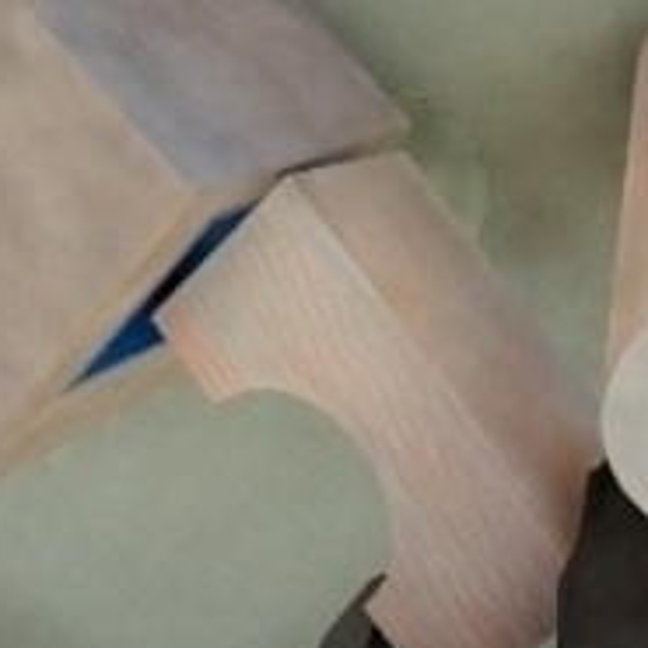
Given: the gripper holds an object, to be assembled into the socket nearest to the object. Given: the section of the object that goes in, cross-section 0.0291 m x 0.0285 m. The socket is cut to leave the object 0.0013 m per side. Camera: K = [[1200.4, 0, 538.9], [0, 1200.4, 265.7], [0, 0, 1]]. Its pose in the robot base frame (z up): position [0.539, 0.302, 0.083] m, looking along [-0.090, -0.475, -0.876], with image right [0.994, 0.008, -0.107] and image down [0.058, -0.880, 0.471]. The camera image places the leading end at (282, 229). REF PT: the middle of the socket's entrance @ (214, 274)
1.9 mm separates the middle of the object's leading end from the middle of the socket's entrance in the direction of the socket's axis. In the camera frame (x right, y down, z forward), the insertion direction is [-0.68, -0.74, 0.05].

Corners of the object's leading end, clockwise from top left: (286, 173), (405, 149), (279, 273), (148, 317)
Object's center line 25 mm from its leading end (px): (396, 379)
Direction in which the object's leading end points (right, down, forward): [-0.62, -0.78, 0.10]
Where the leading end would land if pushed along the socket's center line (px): (273, 219)
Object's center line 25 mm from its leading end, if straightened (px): (409, 369)
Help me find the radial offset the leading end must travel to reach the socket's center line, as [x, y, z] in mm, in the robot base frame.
[-7.5, -6.8, 3.7]
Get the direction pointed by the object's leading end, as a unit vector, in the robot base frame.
[-0.67, 0.64, -0.39]
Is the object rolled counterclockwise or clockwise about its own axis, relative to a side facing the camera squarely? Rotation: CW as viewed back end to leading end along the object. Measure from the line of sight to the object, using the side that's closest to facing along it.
Counterclockwise
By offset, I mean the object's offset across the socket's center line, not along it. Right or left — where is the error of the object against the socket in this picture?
Right
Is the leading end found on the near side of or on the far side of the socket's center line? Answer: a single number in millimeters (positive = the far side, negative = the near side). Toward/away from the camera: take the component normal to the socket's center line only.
-2.5
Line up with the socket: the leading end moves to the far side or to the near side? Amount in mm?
2.5 mm to the far side
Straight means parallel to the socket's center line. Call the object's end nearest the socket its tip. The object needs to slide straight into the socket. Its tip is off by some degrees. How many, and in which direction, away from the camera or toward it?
2 degrees, away from the camera.
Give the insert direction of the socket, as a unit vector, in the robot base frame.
[-0.72, 0.62, -0.31]
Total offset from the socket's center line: 10.8 mm
